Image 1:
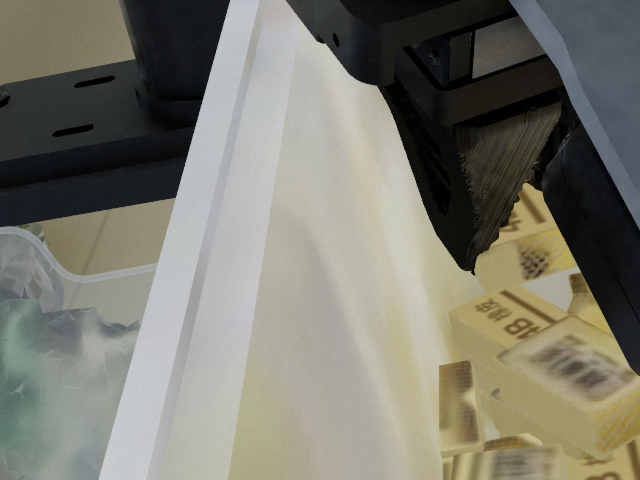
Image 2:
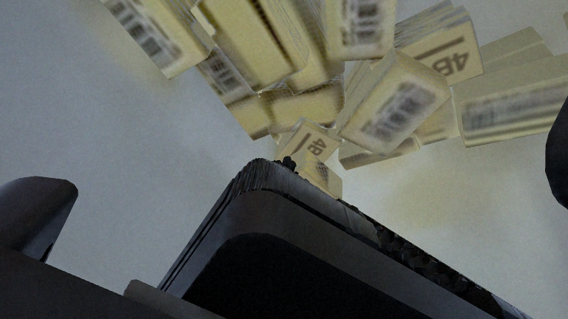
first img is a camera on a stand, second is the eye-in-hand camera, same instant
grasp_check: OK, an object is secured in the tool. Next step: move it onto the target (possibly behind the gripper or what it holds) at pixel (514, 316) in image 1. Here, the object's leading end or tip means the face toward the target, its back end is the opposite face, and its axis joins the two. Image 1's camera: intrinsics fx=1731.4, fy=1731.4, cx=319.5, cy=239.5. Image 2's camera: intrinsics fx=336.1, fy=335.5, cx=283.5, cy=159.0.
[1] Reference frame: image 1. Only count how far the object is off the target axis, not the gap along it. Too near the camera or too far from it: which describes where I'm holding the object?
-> Too far from it.
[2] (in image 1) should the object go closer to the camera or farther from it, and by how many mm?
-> closer to the camera, 2.9 mm
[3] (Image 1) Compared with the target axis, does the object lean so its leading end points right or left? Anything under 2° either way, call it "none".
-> none
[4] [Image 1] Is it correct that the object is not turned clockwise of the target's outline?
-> No
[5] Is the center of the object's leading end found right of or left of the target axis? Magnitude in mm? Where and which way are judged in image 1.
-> 2.3 mm right
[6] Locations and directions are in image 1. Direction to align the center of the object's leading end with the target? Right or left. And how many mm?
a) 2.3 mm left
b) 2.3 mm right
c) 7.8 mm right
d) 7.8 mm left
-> a
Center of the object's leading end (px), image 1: (511, 247)
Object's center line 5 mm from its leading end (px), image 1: (507, 228)
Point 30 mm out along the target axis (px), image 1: (490, 198)
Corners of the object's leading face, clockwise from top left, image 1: (445, 229), (533, 202), (581, 267), (486, 297)
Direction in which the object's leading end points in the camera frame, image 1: [0.23, 0.85, 0.48]
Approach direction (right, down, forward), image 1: [0.22, 0.85, 0.47]
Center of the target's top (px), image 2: (305, 154)
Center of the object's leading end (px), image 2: (292, 181)
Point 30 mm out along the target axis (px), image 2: (297, 213)
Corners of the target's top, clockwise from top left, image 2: (302, 122), (343, 142), (308, 181), (271, 164)
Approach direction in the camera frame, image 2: [0.14, -0.70, 0.70]
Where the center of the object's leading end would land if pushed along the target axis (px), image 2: (297, 153)
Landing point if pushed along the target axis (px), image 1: (523, 307)
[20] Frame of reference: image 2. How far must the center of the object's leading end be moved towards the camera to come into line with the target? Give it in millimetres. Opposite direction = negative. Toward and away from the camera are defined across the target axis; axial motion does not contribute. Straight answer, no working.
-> -0.1
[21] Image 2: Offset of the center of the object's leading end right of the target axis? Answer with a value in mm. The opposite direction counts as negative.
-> -3.7
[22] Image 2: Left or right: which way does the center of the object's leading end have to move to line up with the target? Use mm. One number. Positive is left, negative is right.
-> -3.7
